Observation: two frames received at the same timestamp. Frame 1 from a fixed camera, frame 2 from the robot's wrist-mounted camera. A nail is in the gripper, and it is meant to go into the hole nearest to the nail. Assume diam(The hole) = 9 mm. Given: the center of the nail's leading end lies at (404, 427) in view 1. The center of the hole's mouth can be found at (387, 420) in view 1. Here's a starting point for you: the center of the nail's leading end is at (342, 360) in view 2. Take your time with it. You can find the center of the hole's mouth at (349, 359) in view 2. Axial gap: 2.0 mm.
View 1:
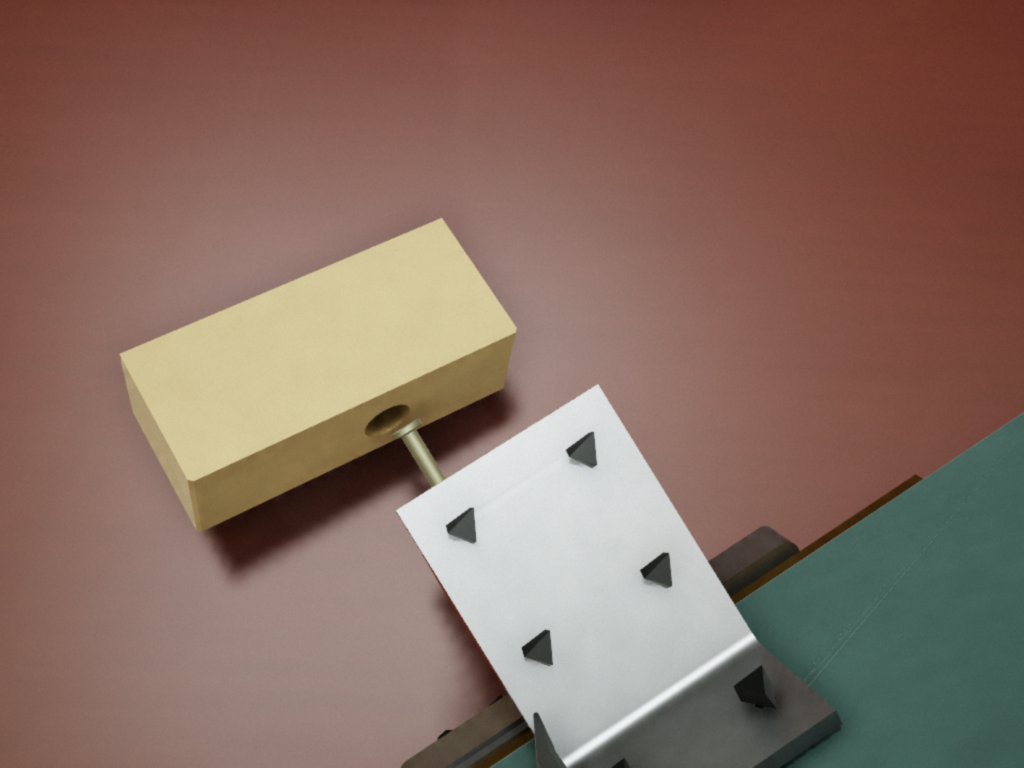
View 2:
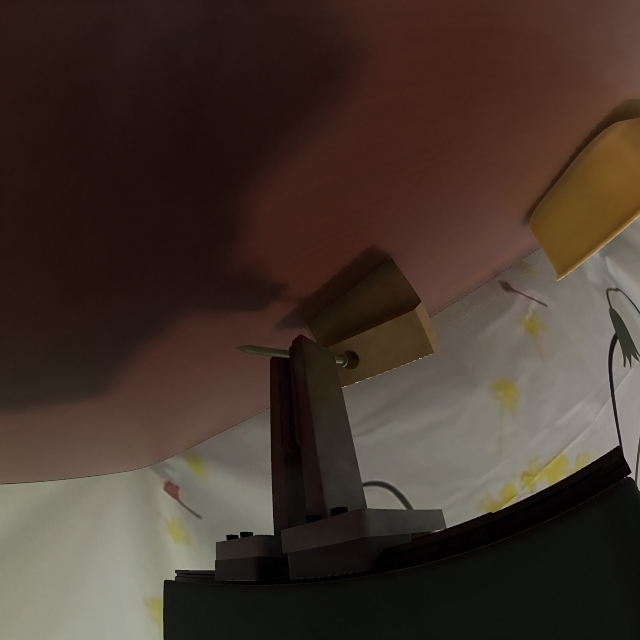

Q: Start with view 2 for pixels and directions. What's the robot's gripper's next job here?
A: Tilt the nail's rear end 17° right and 18° down in the image, pivoting on its leading end. Shift the nail 2.8 mm right. Then push it straight in.
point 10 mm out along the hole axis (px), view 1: (415, 465)
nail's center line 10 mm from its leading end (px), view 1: (434, 475)
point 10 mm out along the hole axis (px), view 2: (342, 366)
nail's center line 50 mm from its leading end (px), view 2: (257, 350)
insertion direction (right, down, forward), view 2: [0.40, -0.18, 0.90]
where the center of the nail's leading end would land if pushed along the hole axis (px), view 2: (344, 359)
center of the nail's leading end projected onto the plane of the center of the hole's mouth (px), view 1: (399, 418)
